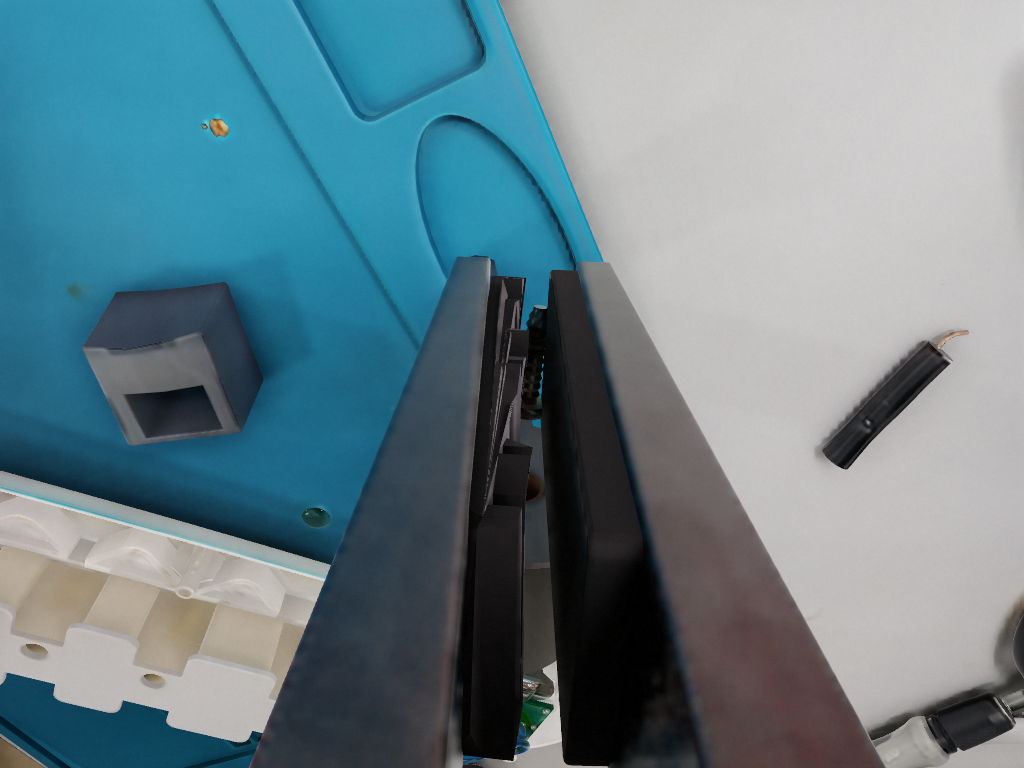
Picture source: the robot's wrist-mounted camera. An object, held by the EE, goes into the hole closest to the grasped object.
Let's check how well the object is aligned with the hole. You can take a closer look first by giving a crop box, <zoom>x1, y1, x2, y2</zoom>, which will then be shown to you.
<zoom>390, 220, 690, 520</zoom>
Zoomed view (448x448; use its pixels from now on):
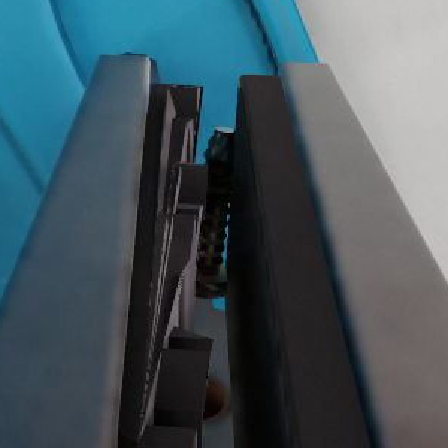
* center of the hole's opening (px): (185, 394)
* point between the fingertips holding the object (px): (207, 186)
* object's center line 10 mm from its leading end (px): (220, 175)
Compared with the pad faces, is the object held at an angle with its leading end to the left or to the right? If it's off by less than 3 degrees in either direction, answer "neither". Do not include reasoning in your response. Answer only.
left
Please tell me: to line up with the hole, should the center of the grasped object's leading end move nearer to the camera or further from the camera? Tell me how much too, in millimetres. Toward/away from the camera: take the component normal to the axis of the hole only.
nearer, 2.5 mm
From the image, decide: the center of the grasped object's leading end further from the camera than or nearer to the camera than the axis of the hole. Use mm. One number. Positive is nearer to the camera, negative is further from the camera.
-2.5
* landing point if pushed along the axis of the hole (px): (184, 374)
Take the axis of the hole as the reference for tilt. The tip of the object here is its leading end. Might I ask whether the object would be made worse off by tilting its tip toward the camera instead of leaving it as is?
Yes
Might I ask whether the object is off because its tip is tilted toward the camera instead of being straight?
Yes
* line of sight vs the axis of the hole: 49 degrees
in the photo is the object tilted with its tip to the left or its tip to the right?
right
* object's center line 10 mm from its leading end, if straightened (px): (222, 186)
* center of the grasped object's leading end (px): (201, 292)
